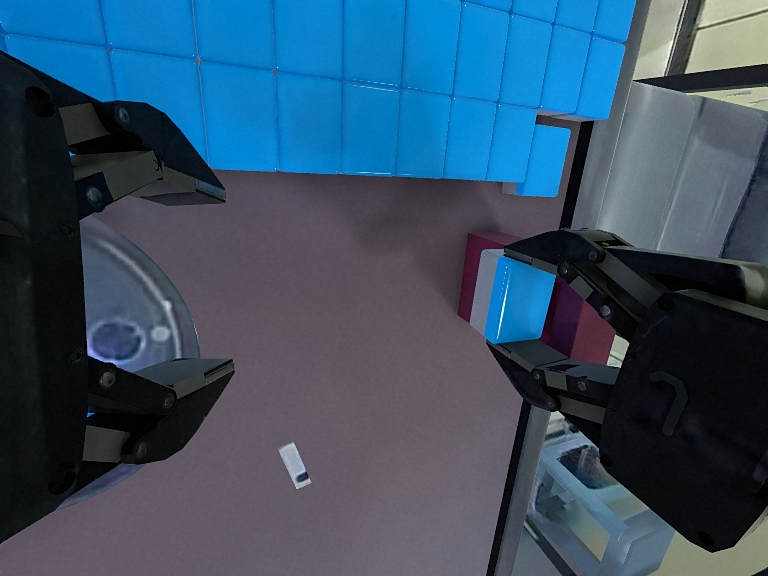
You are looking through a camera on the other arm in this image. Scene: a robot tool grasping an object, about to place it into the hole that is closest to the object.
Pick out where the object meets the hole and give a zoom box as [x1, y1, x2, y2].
[430, 170, 670, 410]
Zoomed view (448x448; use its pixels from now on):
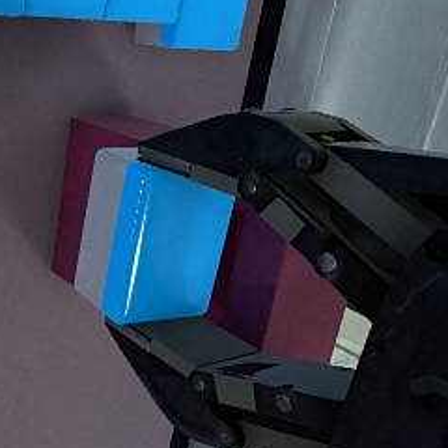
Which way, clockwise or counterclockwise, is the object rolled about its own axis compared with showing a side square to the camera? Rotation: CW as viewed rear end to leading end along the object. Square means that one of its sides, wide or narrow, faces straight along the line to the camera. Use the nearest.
clockwise
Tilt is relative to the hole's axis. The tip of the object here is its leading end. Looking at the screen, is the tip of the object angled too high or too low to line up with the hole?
Too low
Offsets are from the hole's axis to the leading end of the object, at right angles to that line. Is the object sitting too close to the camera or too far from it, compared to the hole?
Too close
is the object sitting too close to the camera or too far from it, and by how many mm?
too close to the camera, 12 mm
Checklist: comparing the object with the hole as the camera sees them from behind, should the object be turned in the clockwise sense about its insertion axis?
No
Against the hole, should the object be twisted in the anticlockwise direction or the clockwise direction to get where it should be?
anticlockwise
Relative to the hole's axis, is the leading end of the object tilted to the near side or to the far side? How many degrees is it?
near side, 3°
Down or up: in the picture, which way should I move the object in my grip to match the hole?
down
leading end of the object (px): [197, 229]
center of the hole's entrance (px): [197, 269]
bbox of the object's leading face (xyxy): [157, 146, 244, 315]
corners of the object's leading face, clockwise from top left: [186, 146], [244, 168], [208, 315], [157, 280]
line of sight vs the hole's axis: 46°
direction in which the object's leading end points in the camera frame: [0.95, -0.05, 0.32]
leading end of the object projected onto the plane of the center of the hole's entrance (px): [218, 227]
